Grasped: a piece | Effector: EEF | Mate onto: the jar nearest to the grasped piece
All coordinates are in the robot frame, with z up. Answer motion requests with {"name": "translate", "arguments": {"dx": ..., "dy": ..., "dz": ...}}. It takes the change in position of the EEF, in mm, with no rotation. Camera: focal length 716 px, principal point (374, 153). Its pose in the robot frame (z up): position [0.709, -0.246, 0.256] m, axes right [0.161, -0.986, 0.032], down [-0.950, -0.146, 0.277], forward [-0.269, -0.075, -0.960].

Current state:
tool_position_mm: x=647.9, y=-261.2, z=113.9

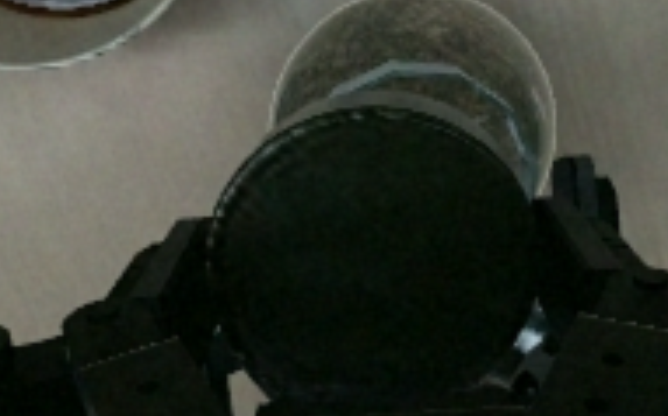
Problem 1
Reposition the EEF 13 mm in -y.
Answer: {"name": "translate", "arguments": {"dx": 0.0, "dy": -13.0, "dz": 0.0}}
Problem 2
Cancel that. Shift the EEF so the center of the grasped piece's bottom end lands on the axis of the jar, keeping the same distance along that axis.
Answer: {"name": "translate", "arguments": {"dx": 5.2, "dy": -9.5, "dz": 0.0}}
